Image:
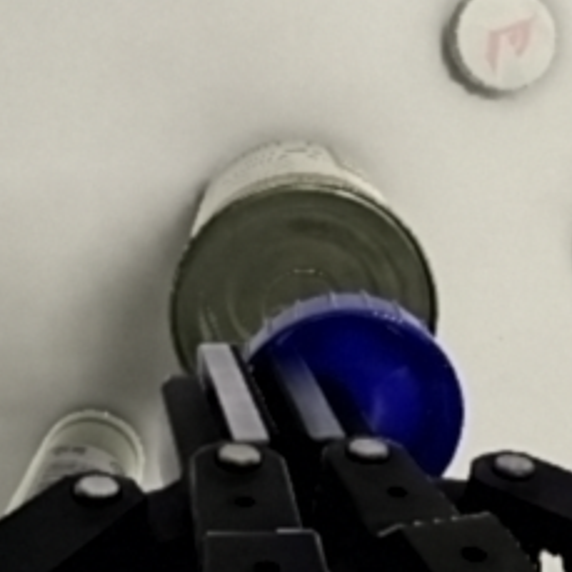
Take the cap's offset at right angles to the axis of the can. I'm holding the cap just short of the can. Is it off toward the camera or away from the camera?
It's off toward the camera.

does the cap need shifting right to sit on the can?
no

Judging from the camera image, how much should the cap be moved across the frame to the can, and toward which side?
4.9 mm toward the left
